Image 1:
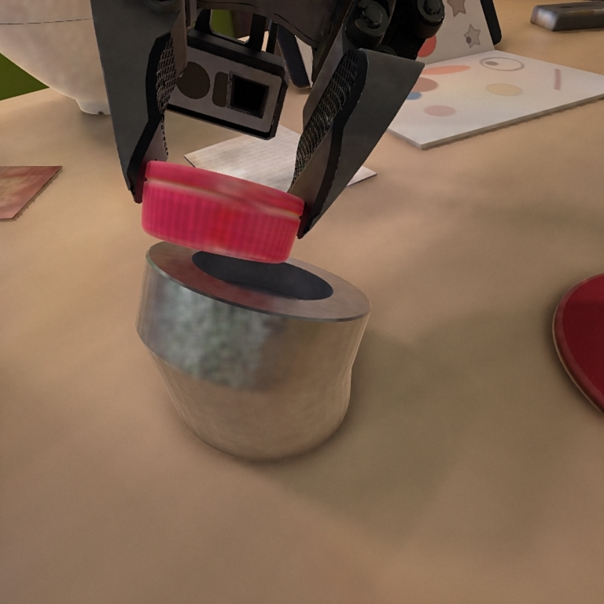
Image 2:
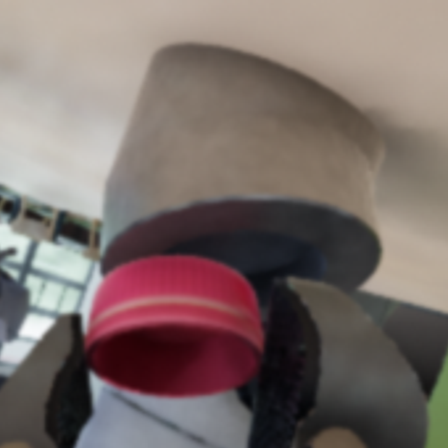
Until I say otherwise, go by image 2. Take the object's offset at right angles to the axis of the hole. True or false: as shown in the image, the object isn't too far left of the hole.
False

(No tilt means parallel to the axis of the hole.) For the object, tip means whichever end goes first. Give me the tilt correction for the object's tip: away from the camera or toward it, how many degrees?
Toward the camera, 8°

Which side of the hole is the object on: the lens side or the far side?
the far side
